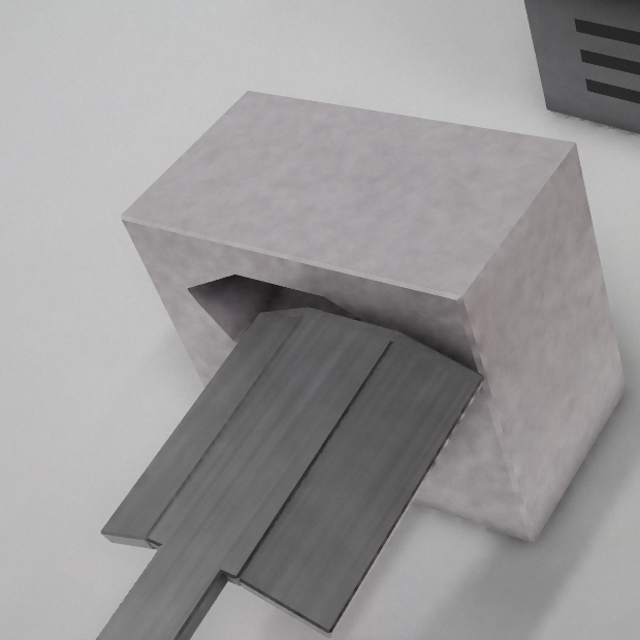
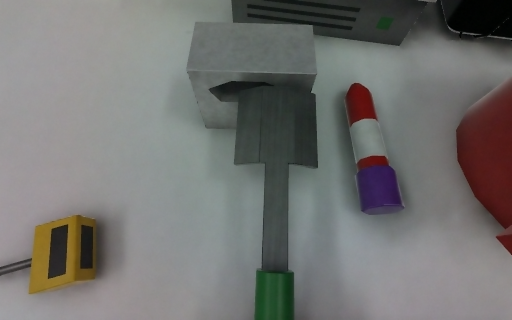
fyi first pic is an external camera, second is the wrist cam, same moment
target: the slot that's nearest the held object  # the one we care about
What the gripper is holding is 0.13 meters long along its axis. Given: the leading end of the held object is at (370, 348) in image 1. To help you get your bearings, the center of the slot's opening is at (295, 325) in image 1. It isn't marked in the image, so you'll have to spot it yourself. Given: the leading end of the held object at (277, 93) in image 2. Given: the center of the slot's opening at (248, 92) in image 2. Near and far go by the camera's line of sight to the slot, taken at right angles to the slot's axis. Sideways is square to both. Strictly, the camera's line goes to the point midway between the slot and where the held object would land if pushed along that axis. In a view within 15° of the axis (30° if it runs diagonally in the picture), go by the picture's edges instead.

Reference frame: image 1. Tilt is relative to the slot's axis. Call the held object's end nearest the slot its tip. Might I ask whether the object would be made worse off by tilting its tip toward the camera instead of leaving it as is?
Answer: Yes

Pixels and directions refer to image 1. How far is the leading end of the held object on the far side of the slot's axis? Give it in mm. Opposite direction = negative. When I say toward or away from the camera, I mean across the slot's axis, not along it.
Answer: -10.2

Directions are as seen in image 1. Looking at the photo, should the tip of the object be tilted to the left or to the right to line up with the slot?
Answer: To the right.

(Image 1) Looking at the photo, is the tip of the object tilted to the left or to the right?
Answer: To the left.

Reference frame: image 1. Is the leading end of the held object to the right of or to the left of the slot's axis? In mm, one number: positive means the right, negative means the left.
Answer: 10.1

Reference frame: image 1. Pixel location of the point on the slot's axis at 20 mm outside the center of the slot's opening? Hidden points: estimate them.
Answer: (211, 426)

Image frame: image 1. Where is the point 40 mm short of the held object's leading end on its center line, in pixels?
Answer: (203, 600)

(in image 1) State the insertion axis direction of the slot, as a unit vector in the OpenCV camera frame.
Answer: [0.50, -0.64, 0.58]

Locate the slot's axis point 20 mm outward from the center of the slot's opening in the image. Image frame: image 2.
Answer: (246, 126)

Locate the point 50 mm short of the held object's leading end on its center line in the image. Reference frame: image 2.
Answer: (275, 193)

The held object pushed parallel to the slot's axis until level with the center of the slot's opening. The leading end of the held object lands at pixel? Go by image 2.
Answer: (277, 91)

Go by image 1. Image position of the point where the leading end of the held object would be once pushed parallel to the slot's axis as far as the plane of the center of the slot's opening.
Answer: (374, 342)

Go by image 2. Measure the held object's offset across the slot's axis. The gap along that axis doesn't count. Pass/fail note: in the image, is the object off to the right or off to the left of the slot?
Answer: Off to the right

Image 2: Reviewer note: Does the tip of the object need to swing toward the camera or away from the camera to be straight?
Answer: The tip needs to swing 7° away from the camera.
